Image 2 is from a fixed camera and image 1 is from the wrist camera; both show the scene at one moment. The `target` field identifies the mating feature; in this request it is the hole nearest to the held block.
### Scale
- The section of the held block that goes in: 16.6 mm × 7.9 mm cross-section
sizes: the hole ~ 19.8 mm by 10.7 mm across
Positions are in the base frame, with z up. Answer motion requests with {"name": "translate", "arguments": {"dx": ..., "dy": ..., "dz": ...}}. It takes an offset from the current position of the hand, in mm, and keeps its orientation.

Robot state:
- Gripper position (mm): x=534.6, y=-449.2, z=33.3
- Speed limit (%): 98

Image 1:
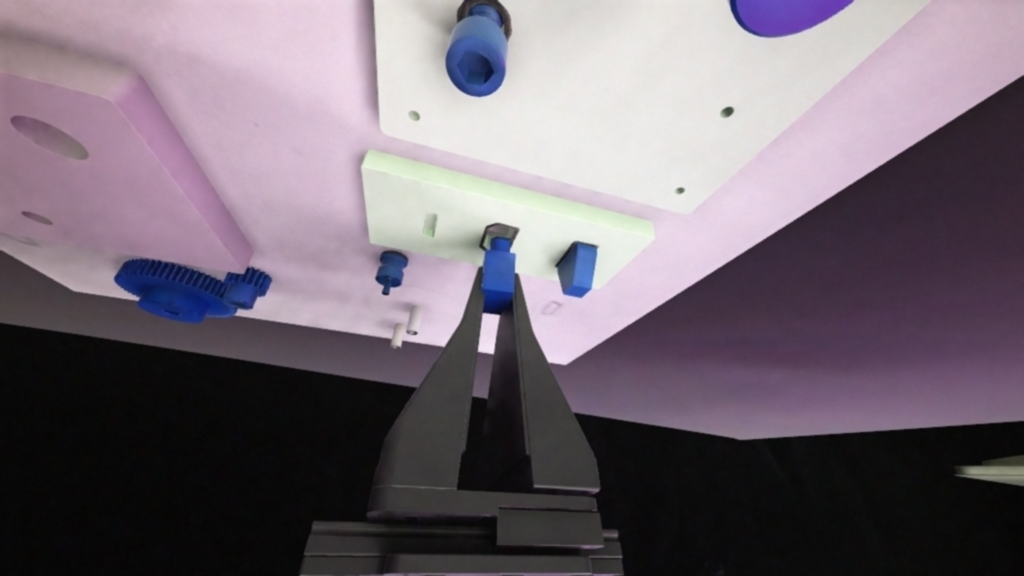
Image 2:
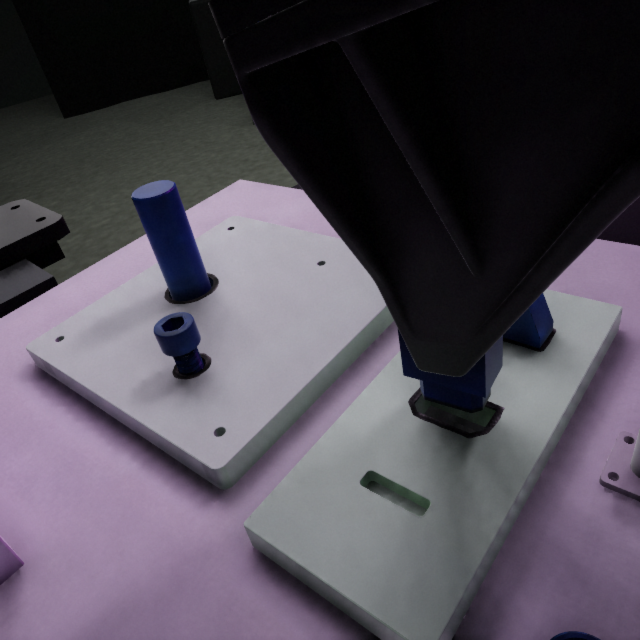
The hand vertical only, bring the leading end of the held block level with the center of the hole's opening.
{"name": "translate", "arguments": {"dx": 0.0, "dy": 0.0, "dz": -4.3}}
